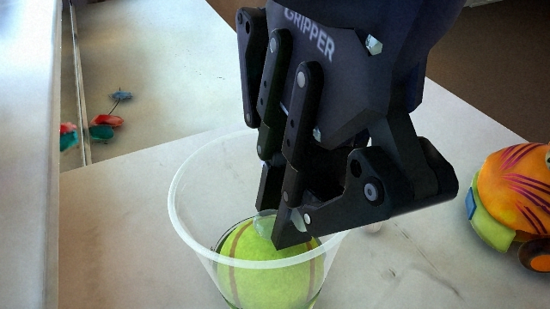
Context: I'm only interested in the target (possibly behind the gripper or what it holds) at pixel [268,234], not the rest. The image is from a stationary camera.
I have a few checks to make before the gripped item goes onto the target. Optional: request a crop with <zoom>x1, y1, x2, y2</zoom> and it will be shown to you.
<zoom>230, 180, 330, 280</zoom>
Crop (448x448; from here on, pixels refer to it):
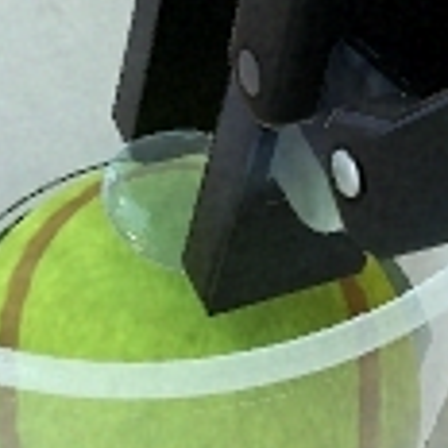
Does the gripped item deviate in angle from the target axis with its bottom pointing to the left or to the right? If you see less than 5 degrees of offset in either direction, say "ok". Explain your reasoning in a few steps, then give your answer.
Bottom at [180, 214]
10 mm back along its center line: [201, 160]
If it were straight, that would be at [177, 159]
The difference has a component of 24.1 px to the right
At about 8.46 px/mm, that's 24.1 / 8.46 = 2.8 mm
Its top leans asin(2.8 / 10) = 16° that way, so its bottom points to the left
Answer: left
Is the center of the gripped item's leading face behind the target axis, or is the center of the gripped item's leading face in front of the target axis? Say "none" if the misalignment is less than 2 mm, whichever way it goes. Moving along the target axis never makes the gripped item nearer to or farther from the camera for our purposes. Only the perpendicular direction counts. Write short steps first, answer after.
Bottom at [180, 214], target at [170, 245]
Gap along the axis ≈ 6.2 mm
Pushed straight on, it lands at [182, 247]
Its miss has a component of 2.8 px toward the viewer
Scale that way ≈ 6.41 px/mm
Offset = 2.8 / 6.41 = 0.4 mm
Answer: none
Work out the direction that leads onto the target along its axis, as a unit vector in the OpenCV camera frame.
[0.03, 0.77, 0.64]
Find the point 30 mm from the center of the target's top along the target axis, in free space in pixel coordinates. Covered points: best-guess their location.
[158, 76]
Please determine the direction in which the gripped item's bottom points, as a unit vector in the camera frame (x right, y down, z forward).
[-0.25, 0.75, 0.61]
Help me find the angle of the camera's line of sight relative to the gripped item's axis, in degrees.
42
